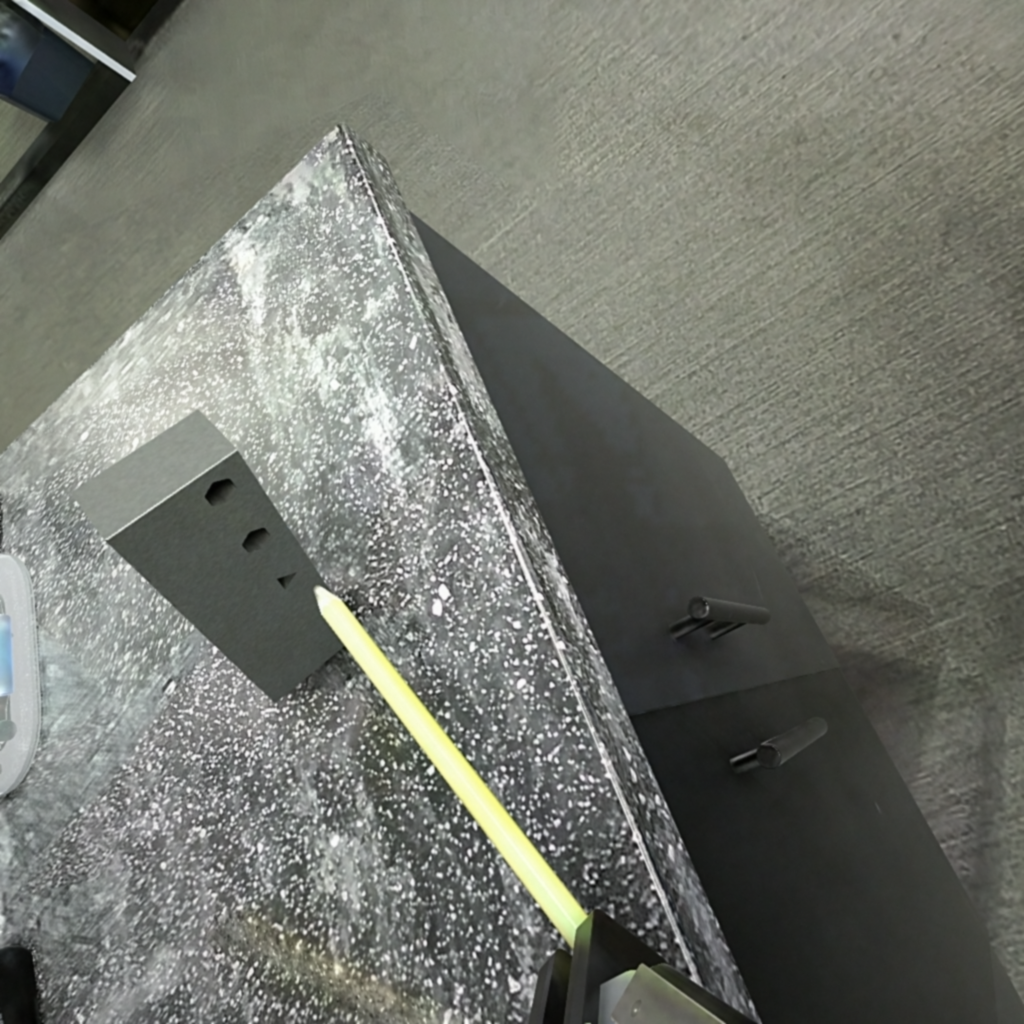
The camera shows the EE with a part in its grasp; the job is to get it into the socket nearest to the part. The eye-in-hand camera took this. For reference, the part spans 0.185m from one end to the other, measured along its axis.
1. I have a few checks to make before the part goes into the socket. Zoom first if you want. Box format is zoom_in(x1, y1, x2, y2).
zoom_in(190, 480, 360, 650)
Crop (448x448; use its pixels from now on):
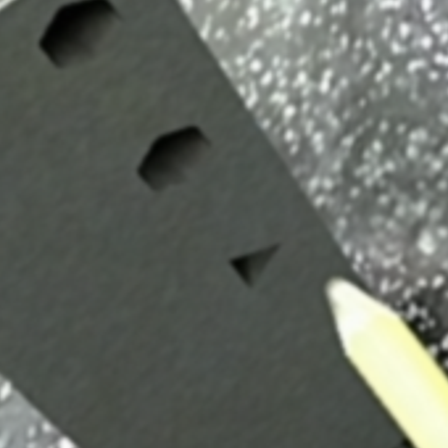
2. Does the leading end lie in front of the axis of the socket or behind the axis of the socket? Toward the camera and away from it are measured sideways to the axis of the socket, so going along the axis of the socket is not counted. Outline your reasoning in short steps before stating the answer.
Leading end at (332, 282), socket at (174, 158)
Gap along the axis ≈ 29.7 mm
Pushed straight in, it lands at (208, 145)
Its miss has a component of 11.1 px away from the viewer
Scale that way ≈ 5.21 px/mm
Offset = 11.1 / 5.21 = 2.1 mm
So: Behind
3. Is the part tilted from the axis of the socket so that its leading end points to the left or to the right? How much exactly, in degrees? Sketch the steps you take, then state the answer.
Leading end at (332, 282)
20 mm back along its center line: (415, 391)
If it were straight, that would be at (425, 384)
The difference has a component of 11.8 px to the left
At about 8.79 px/mm, that's 11.8 / 8.79 = 1.3 mm
Its rear end leans asin(1.3 / 20) = 4° that way, so its leading end points to the right
So: Right, 4 degrees
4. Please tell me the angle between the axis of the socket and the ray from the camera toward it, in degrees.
48 degrees
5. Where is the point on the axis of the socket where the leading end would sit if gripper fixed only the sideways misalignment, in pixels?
(299, 297)
